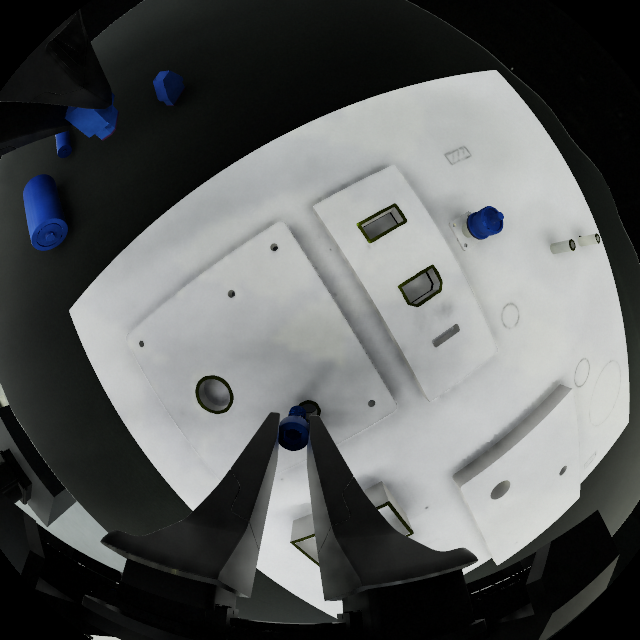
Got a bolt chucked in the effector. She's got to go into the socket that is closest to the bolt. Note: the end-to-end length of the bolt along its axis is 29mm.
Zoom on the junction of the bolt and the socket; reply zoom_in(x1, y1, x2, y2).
zoom_in(260, 360, 360, 460)
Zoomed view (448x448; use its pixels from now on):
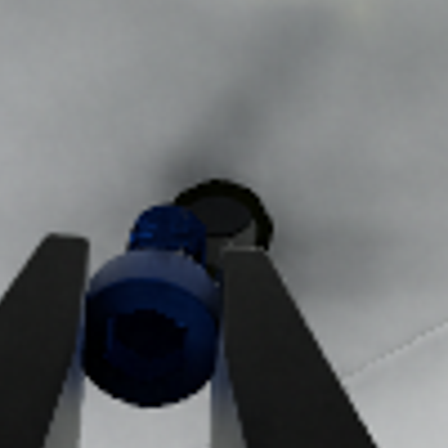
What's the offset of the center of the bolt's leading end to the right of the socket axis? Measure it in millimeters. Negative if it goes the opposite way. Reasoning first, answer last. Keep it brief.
Leading end at (169, 237), socket at (216, 232)
Gap along the axis ≈ 4.5 mm
Pushed straight in, it lands at (172, 221)
Its miss has a component of 45.7 px left
Scale that way ≈ 9.02 px/mm
Offset = 45.7 / 9.02 = 5.1 mm
=> -5.1
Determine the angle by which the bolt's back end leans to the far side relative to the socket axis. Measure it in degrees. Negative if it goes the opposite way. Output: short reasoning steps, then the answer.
Leading end at (169, 237)
20 mm back along its center line: (154, 309)
If it were straight, that would be at (153, 321)
The difference has a component of 12.3 px to the near side
At about 9.37 px/mm, that's 12.3 / 9.37 = 1.3 mm
Its back end leans asin(1.3 / 20) = 4° that way, so its leading end points to the far side
=> -4
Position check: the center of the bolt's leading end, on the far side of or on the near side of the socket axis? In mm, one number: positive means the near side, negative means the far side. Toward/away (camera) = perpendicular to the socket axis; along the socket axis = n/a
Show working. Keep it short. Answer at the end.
Leading end at (169, 237), socket at (216, 232)
Gap along the axis ≈ 4.5 mm
Pushed straight in, it lands at (172, 221)
Its miss has a component of 4.2 px to the near side
Scale that way ≈ 8.13 px/mm
Offset = 4.2 / 8.13 = 0.5 mm
=> +0.5
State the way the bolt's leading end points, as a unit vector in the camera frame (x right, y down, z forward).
[-0.01, 0.00, 1.00]
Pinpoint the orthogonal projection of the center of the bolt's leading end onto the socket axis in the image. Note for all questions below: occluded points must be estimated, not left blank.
(215, 248)
